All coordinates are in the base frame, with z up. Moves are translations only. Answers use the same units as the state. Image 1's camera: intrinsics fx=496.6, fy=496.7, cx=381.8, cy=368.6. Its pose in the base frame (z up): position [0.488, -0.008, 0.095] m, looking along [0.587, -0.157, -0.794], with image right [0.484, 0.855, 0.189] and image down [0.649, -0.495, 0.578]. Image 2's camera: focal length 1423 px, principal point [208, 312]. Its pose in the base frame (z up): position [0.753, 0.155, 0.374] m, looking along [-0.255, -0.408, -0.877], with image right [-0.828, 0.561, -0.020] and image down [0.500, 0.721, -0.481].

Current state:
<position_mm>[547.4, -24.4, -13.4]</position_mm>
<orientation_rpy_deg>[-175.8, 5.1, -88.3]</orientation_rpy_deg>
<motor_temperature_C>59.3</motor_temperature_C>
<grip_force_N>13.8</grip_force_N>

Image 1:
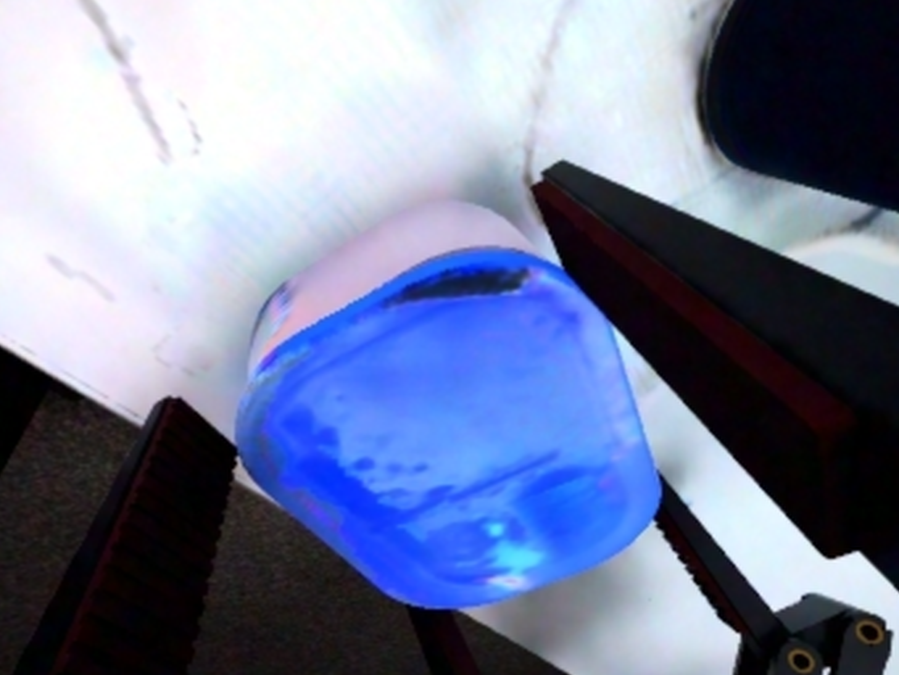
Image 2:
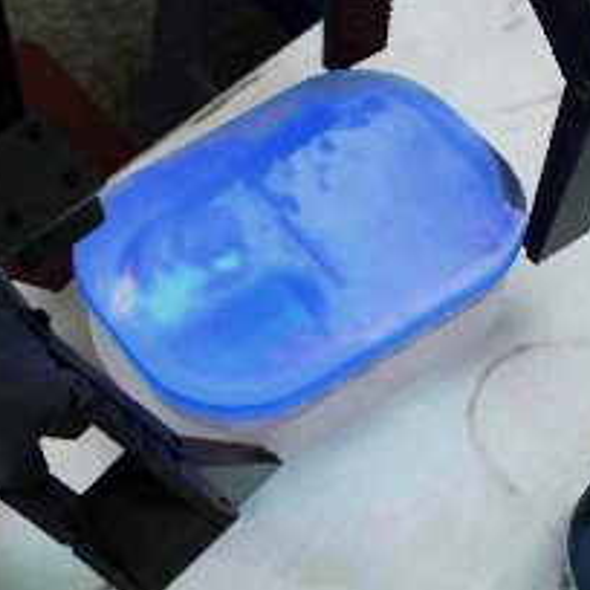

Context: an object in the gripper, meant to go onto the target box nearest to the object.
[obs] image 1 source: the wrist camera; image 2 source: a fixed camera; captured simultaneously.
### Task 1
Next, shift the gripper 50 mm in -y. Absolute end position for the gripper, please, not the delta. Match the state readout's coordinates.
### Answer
[547.4, -74.4, -13.4]
